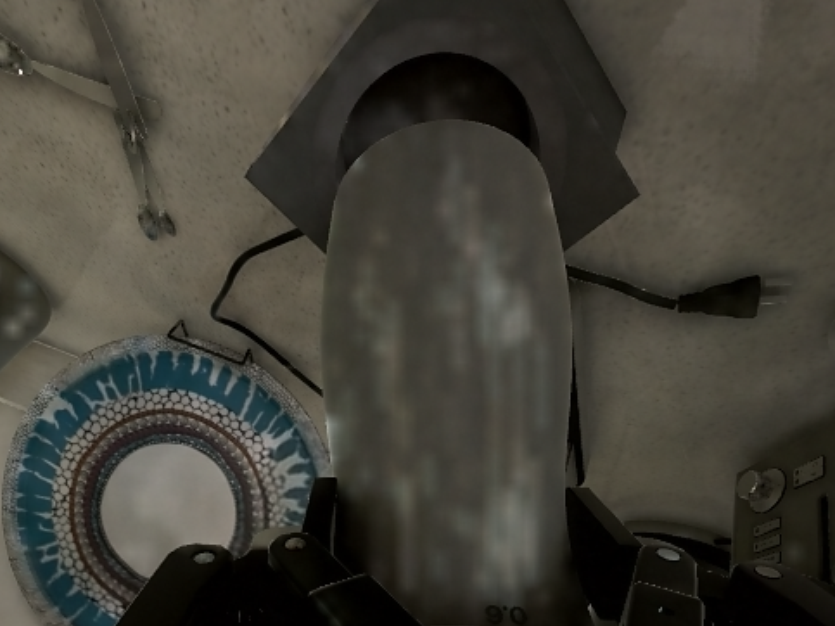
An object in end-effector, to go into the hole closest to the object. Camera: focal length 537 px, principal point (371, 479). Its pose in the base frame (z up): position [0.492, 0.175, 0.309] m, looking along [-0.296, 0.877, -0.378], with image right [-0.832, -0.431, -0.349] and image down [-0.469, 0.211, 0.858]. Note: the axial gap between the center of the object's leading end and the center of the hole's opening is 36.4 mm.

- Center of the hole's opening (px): (435, 179)
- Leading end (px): (438, 215)
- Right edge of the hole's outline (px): (539, 167)
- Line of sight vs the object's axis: 44.8 degrees
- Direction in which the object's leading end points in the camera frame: [0.02, -0.94, 0.33]
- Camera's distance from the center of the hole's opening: 26.3 cm
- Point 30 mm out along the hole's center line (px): (436, 207)
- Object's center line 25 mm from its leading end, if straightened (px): (439, 244)
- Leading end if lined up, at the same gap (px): (437, 214)
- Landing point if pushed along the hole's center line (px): (437, 180)

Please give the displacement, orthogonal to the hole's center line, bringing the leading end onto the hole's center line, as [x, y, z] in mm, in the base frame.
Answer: [0.7, 0.0, 0.1]

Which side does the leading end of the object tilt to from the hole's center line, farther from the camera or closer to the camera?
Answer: Closer

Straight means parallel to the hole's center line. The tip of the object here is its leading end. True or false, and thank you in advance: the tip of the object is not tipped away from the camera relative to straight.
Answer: True

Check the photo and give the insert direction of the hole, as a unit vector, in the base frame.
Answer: [0.09, 0.40, -0.91]

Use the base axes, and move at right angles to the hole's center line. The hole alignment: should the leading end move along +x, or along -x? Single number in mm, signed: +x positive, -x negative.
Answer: 1
